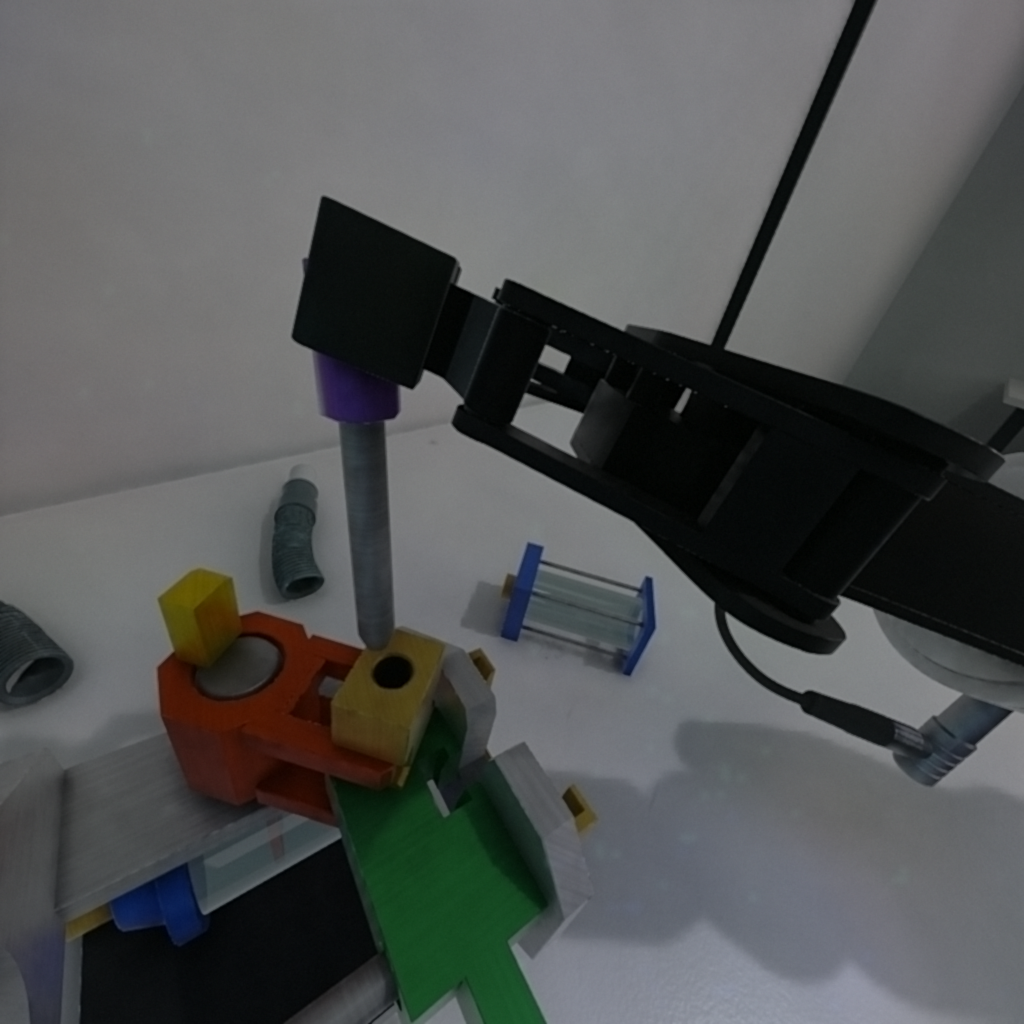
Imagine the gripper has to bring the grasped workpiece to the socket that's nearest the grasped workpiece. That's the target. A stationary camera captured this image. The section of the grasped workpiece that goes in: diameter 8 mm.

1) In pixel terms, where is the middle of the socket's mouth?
x=393, y=670
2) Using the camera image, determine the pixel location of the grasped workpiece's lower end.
x=377, y=644
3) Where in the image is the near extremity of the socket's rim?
x=393, y=687
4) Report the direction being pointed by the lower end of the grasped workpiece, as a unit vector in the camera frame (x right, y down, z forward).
[-0.07, 0.91, 0.42]
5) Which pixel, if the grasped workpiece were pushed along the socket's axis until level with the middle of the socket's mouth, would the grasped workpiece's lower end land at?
x=376, y=665
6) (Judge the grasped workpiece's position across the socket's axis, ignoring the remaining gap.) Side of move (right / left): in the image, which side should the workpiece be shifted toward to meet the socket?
Right
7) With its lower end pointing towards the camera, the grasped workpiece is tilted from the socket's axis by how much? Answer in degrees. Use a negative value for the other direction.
10
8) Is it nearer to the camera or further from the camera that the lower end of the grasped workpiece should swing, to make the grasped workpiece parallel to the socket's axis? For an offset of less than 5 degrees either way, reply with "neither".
Further
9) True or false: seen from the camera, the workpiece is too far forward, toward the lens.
False
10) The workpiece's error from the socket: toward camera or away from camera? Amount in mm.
Away from camera, 1.7 mm.
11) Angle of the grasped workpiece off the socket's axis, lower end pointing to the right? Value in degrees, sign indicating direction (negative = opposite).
5
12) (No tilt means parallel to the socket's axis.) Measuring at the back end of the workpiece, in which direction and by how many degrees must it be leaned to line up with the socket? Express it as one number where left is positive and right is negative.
-5°
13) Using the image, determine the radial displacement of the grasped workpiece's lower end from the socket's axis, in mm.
4.2
